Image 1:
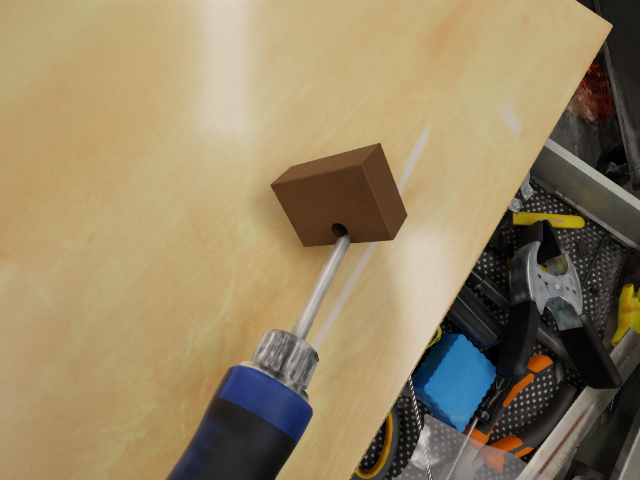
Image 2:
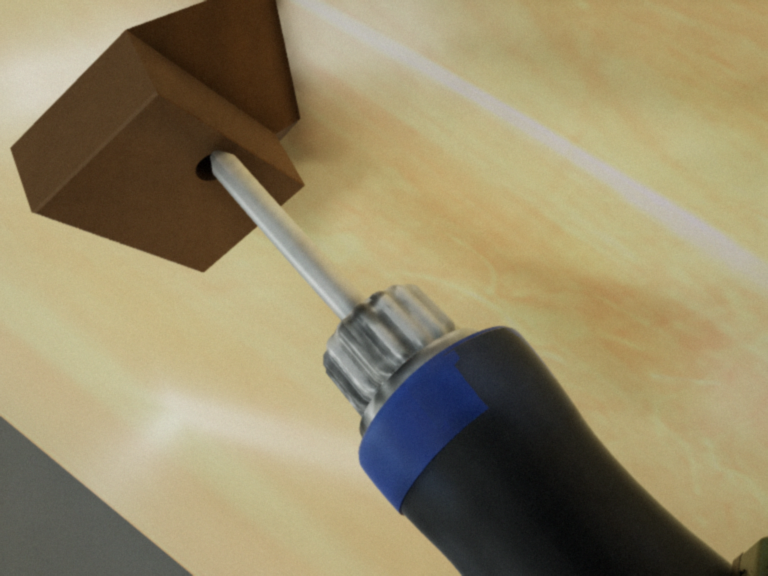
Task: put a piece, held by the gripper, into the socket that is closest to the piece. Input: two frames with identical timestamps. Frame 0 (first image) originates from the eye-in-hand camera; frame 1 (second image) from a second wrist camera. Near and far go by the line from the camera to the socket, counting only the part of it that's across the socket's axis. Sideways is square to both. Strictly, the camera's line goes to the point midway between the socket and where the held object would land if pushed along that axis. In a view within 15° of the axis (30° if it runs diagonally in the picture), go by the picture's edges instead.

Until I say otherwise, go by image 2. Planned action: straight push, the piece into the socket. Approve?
Not yet. Tilt the piece's back end 9° left and 2° to the far side, pivoting on its leading end. Shift the piece 0.17 cm left and 0.42 cm to the far side. Then slide it straight in.
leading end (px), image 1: (346, 236)
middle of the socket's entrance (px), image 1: (339, 230)
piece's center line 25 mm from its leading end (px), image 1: (325, 277)
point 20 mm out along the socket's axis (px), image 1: (320, 256)
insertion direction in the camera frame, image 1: [0.47, -0.59, 0.65]
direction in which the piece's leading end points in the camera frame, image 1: [0.42, -0.72, 0.55]
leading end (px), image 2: (216, 155)
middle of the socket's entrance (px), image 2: (213, 167)
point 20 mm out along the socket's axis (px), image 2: (246, 230)
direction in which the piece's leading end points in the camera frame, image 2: [-0.60, -0.67, 0.44]
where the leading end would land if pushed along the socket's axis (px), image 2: (214, 152)
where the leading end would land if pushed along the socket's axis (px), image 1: (347, 235)
